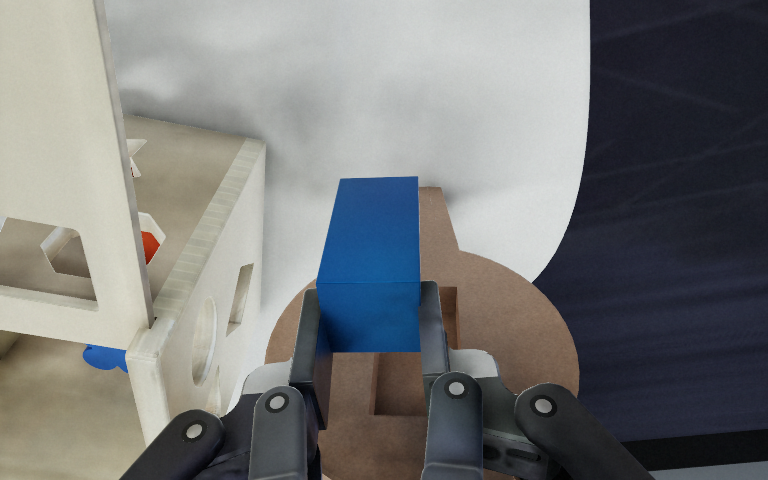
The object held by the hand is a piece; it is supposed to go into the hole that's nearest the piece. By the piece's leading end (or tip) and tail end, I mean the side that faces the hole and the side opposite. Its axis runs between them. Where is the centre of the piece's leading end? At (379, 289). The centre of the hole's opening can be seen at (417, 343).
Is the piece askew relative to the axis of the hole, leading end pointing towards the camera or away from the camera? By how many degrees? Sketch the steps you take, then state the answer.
Leading end at (379, 289)
20 mm back along its center line: (375, 244)
If it were straight, that would be at (375, 246)
The difference has a component of 1.9 px away from the camera
At about 1.93 px/mm, that's 1.9 / 1.93 = 1.0 mm
Its tail end leans asin(1.0 / 20) = 3° that way, so its leading end points towards the camera
Answer: towards, 3 deg
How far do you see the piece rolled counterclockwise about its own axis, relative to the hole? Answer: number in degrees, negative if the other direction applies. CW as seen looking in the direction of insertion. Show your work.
Across its leading end, its midline runs from (339, 289) to (420, 288)
Matched to the hole, that would run from (339, 289) to (420, 289)
So it's rolled about 1° counterclockwise
Answer: 1
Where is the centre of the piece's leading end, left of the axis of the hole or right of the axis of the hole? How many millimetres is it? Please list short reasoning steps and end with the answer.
Leading end at (379, 289), hole at (417, 343)
Gap along the axis ≈ 28.3 mm
Pushed straight in, it lands at (384, 340)
Its miss has a component of 33.4 px left
Scale that way ≈ 2.57 px/mm
Offset = 33.4 / 2.57 = 13.0 mm
Answer: left, 13.0 mm
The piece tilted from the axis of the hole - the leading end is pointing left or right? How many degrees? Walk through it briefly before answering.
Leading end at (379, 289)
20 mm back along its center line: (375, 244)
If it were straight, that would be at (375, 246)
The difference has a component of 0.0 px left
At about 3.01 px/mm, that's 0.0 / 3.01 = 0.0 mm
Its tail end leans asin(0.0 / 20) = 0° that way
Answer: 0 deg
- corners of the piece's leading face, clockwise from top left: (347, 240), (419, 239), (421, 353), (328, 353)
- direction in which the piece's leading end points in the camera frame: [0.06, 0.80, 0.59]
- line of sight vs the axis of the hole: 39 deg
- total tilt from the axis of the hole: 3 deg
